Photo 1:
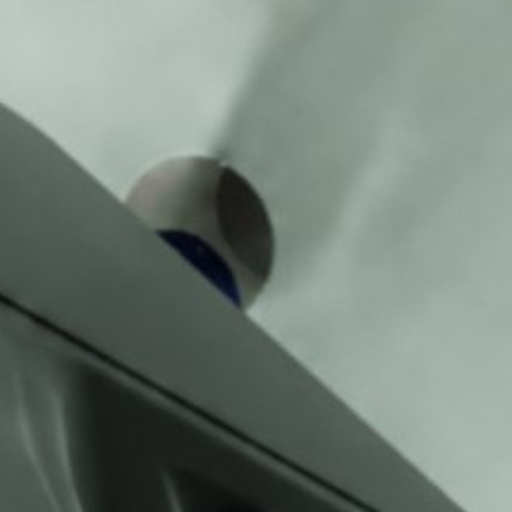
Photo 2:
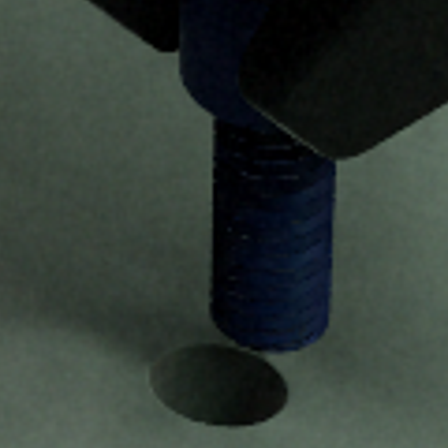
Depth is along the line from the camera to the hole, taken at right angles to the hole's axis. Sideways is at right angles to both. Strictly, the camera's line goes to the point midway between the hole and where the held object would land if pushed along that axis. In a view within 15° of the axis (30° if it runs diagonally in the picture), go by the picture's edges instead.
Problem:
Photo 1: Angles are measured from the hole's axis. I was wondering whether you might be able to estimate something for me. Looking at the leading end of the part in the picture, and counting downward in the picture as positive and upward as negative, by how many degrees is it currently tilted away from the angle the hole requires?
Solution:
+8°
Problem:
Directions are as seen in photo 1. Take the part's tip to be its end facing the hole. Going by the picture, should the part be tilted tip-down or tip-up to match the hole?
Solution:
tip-up
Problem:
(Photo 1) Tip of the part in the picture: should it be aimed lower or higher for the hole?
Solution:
higher
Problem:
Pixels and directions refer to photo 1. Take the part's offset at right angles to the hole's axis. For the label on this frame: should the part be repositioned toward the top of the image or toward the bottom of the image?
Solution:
Top
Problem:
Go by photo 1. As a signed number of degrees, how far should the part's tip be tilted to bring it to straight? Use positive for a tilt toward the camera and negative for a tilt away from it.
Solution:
-3°
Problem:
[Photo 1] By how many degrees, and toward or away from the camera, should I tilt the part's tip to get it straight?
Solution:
3 degrees, away from the camera.
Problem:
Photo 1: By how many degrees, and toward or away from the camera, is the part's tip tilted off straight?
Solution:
3 degrees, toward the camera.
